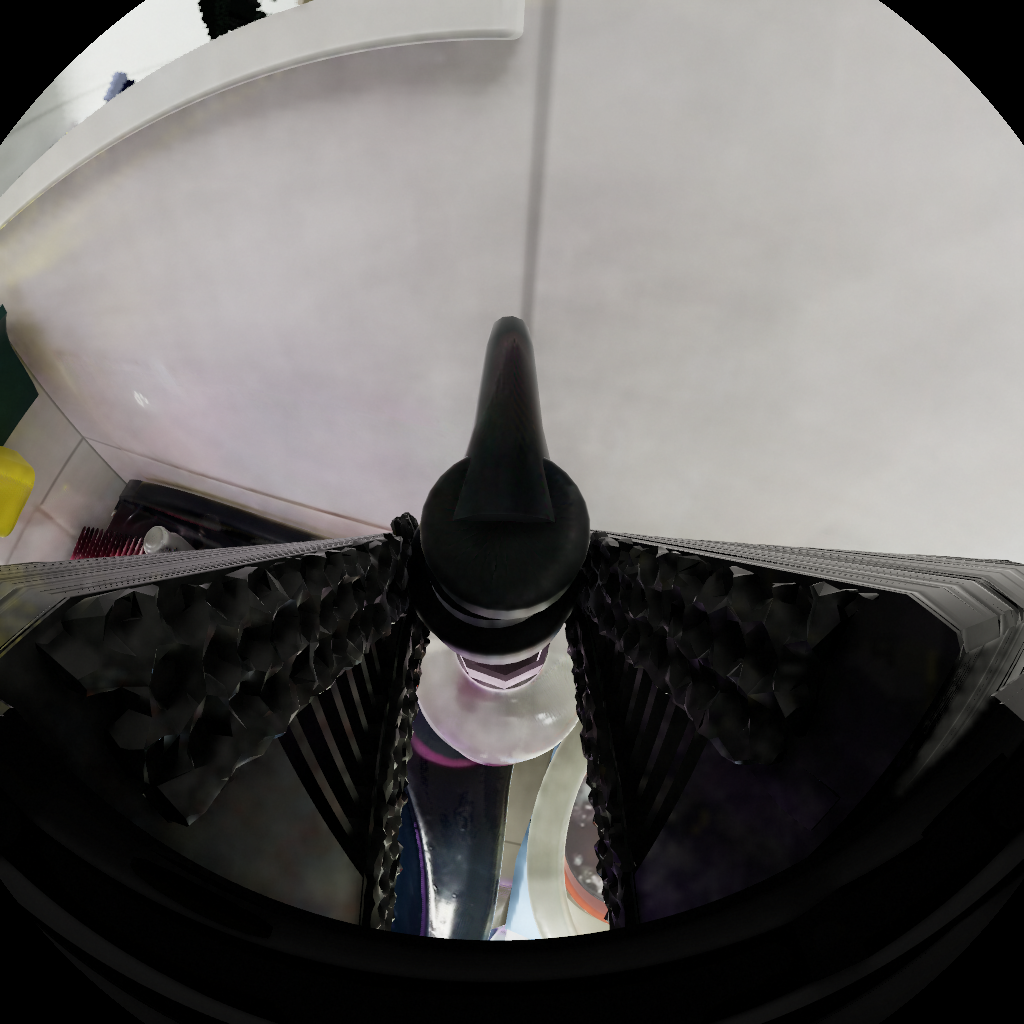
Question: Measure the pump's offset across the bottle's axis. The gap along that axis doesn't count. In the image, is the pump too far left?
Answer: Yes
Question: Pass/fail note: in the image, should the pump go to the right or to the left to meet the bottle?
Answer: To the right
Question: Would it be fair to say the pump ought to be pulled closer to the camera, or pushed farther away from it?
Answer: pulled
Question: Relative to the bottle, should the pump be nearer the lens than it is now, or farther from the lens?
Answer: Nearer
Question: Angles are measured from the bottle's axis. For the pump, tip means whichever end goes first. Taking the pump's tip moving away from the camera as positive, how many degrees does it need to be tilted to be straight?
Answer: -8°
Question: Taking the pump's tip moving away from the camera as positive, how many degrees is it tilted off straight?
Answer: 8°
